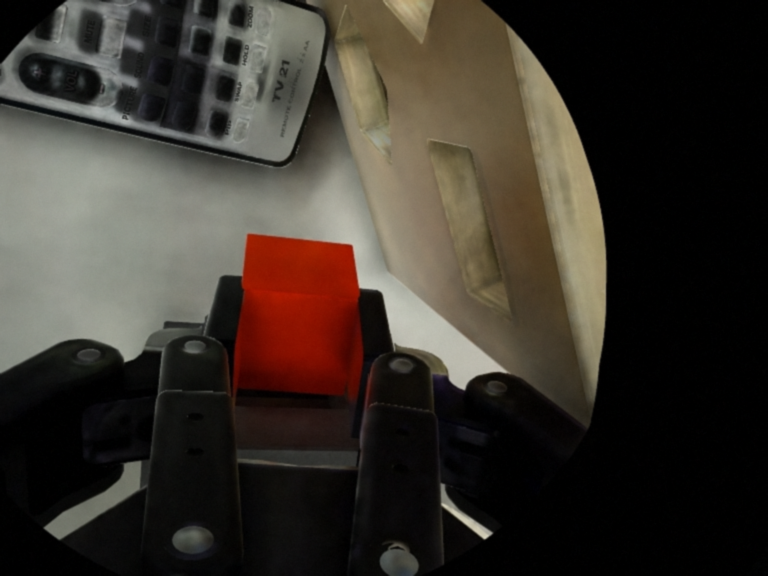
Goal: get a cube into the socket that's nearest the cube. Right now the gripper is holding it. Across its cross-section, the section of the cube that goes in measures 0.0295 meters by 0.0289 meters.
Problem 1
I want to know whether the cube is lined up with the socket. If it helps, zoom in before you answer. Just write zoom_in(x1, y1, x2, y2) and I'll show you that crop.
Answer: zoom_in(210, 220, 480, 490)
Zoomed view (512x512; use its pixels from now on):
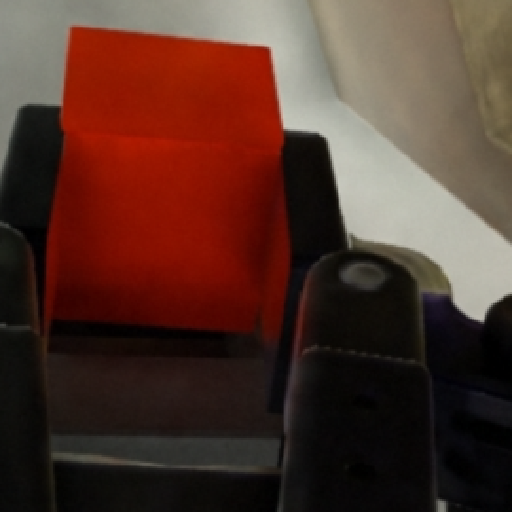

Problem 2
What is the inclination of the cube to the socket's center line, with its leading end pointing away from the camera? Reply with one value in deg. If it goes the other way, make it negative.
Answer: +17

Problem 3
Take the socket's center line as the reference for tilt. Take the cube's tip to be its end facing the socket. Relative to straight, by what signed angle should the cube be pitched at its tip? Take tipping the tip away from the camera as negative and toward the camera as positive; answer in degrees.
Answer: +17°

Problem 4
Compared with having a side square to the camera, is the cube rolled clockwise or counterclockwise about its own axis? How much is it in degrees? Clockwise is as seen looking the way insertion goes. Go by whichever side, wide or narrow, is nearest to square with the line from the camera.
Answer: counterclockwise, 5 degrees

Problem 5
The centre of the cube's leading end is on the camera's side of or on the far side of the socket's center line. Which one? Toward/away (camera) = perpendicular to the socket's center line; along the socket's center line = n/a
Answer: camera's side

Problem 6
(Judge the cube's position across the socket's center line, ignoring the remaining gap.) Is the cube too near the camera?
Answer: Yes

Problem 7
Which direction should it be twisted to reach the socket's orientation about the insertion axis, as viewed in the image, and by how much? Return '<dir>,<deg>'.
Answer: counterclockwise,4

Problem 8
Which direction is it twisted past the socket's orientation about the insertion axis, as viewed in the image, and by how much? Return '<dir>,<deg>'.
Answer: clockwise,4

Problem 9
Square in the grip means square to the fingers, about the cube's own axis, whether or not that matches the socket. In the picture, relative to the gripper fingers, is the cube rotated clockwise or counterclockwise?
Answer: It's rotated counterclockwise.

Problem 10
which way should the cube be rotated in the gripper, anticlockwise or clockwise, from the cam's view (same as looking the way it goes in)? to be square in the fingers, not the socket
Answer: clockwise

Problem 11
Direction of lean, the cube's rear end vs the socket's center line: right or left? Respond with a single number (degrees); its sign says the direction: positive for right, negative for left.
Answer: +2

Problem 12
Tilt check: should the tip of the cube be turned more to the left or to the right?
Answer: right
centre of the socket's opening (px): x=145, y=314
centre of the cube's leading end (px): x=149, y=263
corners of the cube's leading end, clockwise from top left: x=54, y=197, x=242, y=214, x=254, y=335, x=41, y=320
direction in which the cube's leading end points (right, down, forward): [-0.18, 0.85, 0.49]
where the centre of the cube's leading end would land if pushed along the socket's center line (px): x=143, y=320
